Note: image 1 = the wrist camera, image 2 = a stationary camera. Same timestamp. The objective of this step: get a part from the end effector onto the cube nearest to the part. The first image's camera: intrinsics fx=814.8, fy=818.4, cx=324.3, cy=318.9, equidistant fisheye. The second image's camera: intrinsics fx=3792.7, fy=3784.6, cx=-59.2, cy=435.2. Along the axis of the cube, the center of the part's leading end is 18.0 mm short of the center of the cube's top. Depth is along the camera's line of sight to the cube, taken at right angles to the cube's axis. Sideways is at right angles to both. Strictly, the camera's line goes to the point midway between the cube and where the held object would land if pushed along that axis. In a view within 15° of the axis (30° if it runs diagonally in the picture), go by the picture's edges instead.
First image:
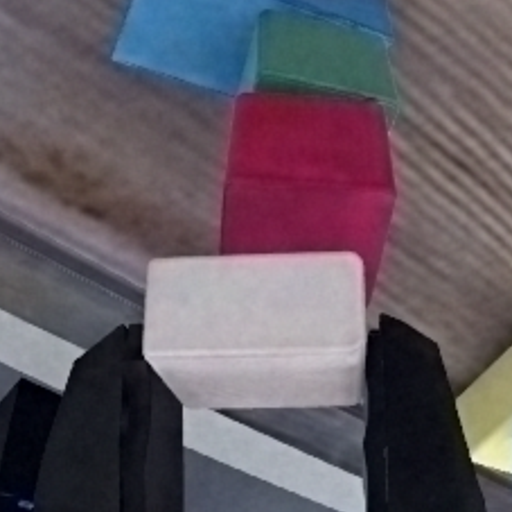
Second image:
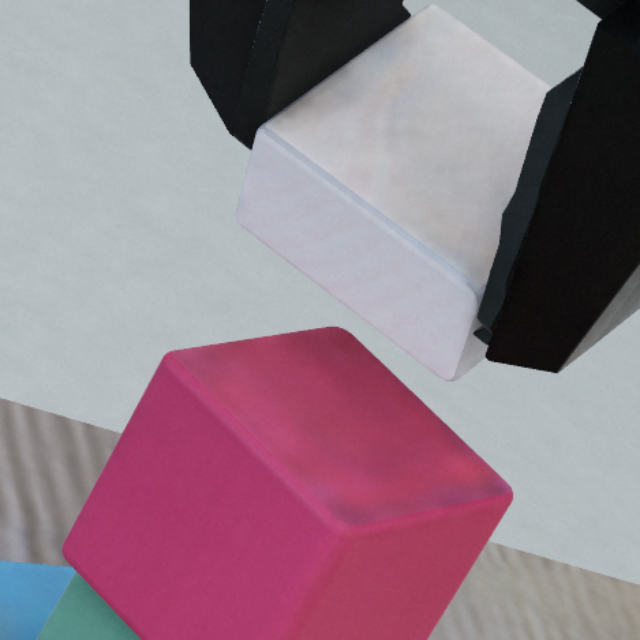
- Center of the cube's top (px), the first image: (302, 253)
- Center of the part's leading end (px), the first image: (263, 290)
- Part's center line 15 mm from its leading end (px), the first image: (262, 384)
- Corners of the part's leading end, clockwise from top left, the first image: (146, 255), (362, 247), (361, 320), (185, 325)
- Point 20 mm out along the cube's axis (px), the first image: (304, 336)
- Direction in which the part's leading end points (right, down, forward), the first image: [-0.02, -0.94, 0.34]
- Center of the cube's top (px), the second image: (346, 419)
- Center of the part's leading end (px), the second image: (425, 238)
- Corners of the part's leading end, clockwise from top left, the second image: (228, 222), (402, 93), (621, 253), (450, 392)
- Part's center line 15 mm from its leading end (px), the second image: (456, 141)
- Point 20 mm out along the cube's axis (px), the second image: (435, 273)
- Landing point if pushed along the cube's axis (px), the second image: (347, 367)
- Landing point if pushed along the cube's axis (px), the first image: (265, 216)
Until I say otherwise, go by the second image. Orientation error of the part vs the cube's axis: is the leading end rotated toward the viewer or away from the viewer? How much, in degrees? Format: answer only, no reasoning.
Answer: Away, 22°
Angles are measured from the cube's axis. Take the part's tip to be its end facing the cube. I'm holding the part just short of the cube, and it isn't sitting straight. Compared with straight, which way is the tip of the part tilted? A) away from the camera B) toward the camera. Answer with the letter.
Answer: A
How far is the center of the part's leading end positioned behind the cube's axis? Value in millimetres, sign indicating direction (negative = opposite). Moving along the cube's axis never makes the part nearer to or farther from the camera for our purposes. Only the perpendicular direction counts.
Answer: 10.3
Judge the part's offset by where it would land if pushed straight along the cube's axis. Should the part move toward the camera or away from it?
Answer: toward
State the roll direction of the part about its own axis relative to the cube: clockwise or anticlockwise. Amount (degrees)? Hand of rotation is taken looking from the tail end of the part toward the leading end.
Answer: Anticlockwise, 10°
